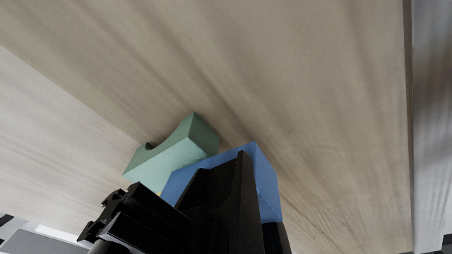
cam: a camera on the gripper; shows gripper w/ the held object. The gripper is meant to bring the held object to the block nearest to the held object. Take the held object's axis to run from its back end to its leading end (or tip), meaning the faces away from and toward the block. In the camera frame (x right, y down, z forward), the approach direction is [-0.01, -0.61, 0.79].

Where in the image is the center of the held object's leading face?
[220, 171]

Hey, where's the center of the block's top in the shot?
[168, 170]

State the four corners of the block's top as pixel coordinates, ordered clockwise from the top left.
[120, 176], [187, 136], [219, 164], [154, 195]

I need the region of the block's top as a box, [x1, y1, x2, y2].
[120, 136, 219, 195]

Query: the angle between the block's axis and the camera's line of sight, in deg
54°

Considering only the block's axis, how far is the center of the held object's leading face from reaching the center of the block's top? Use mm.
5.0 mm

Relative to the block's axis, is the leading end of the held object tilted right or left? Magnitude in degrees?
right, 9°

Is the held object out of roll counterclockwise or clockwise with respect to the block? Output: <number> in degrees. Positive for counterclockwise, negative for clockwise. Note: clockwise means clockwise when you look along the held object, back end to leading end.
-2

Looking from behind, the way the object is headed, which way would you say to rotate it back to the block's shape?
Counterclockwise.

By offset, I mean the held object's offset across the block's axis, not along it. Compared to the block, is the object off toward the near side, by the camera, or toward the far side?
Toward the near side, 12.5 mm.

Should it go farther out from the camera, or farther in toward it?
Farther out from the camera, 12.5 mm.
